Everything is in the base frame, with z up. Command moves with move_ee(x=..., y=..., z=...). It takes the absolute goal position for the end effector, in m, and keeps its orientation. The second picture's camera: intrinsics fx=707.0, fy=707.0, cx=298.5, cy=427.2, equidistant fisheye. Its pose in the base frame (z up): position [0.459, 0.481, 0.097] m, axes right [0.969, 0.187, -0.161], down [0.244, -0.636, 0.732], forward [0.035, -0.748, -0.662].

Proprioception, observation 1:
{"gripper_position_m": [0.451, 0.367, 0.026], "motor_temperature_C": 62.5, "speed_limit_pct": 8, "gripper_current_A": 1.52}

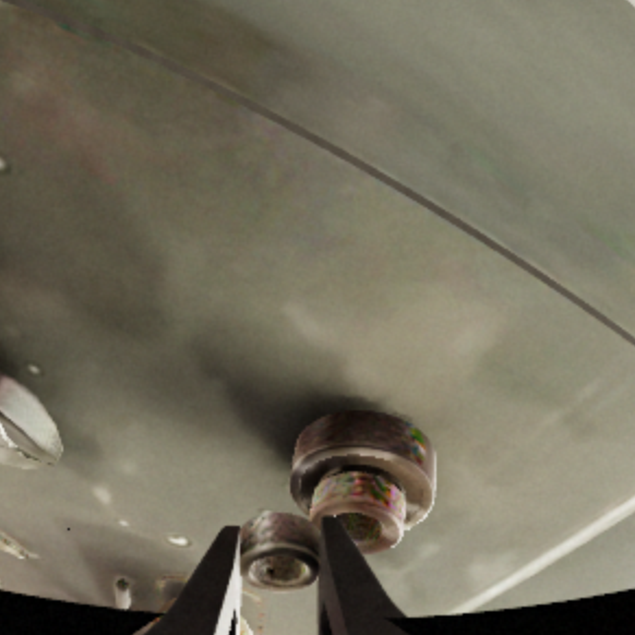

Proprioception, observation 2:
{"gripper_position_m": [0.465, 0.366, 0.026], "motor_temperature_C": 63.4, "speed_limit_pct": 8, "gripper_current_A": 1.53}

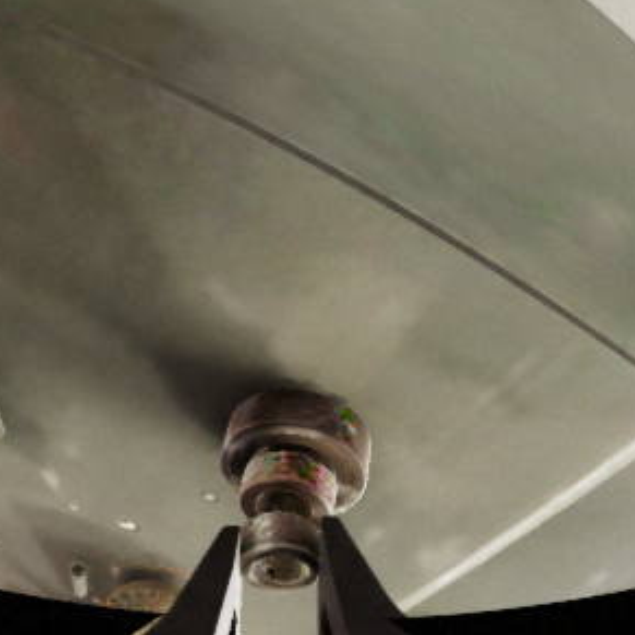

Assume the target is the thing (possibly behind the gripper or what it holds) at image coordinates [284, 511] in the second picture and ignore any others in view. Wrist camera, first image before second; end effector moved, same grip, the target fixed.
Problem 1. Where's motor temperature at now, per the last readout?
63.4 C

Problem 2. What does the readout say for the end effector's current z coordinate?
0.026

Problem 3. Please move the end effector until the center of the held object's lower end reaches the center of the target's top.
move_ee(x=0.465, y=0.368, z=0.022)

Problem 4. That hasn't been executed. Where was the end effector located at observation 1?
[0.451, 0.367, 0.026]
